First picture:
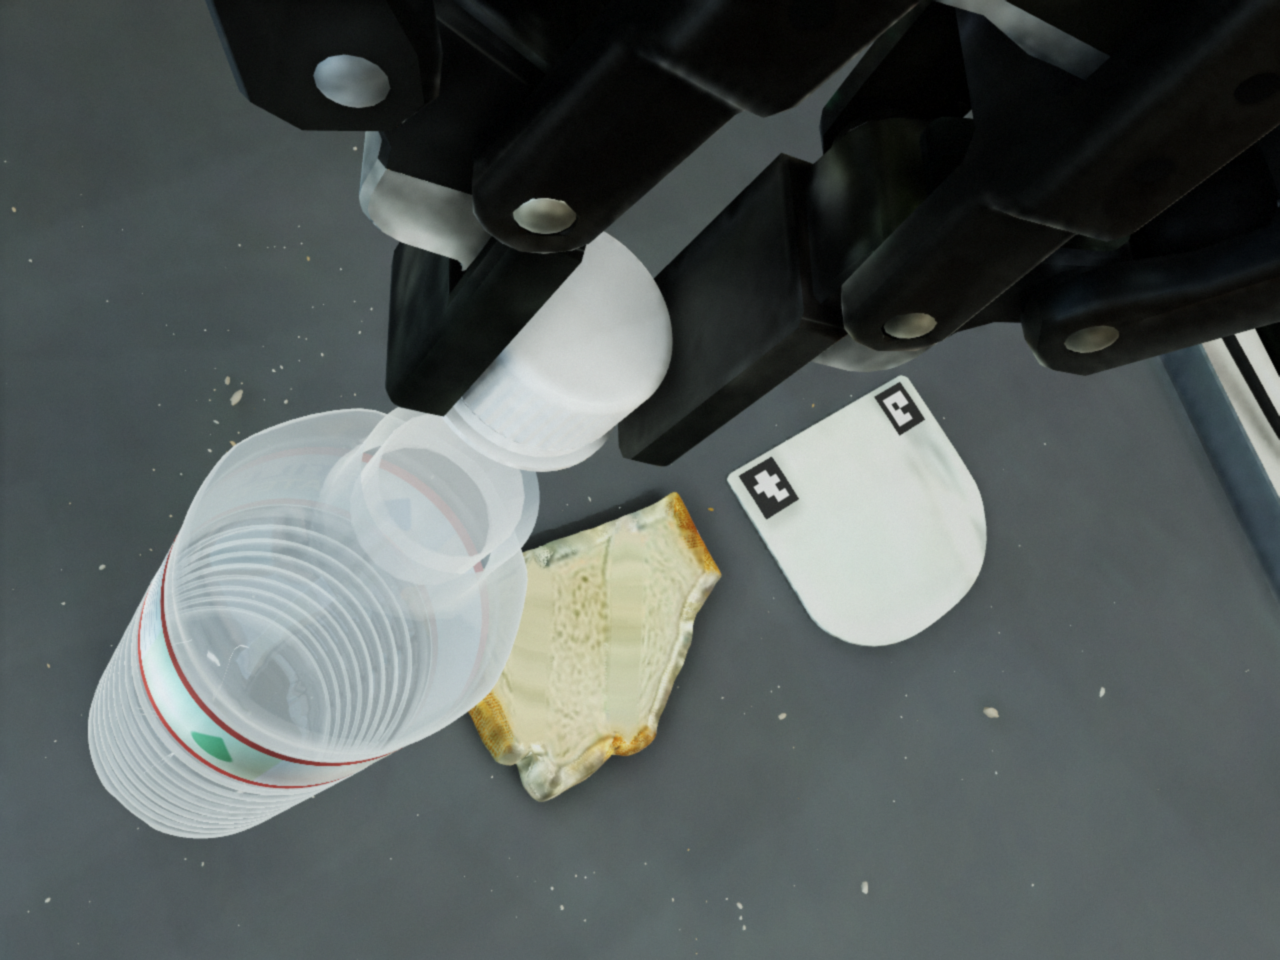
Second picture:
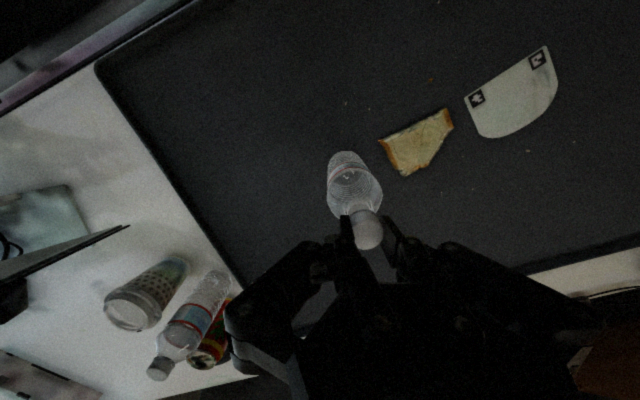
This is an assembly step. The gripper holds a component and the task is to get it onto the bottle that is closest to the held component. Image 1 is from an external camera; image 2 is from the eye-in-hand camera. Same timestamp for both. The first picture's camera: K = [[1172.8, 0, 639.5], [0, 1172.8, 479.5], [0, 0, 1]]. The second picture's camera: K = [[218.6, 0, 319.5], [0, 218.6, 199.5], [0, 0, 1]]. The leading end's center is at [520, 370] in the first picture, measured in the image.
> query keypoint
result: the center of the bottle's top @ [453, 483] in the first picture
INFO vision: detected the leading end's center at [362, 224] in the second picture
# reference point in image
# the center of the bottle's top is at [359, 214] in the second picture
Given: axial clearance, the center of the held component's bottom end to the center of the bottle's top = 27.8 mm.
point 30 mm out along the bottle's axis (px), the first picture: [540, 397]
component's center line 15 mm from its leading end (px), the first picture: [576, 314]
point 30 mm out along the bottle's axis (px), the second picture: [364, 231]
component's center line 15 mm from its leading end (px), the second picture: [366, 234]
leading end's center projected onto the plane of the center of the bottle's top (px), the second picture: [358, 210]
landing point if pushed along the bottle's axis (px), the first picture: [443, 453]
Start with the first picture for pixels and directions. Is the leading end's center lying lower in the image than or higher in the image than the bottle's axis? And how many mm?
higher, 4 mm
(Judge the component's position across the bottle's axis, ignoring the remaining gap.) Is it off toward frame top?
Yes
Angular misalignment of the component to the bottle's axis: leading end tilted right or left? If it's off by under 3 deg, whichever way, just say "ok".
ok
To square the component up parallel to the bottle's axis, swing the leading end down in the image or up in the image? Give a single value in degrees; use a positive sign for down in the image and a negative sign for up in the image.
-1
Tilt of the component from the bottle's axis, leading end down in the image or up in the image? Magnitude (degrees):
down, 1 deg
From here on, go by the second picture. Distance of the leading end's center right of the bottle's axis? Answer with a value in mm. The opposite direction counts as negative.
0
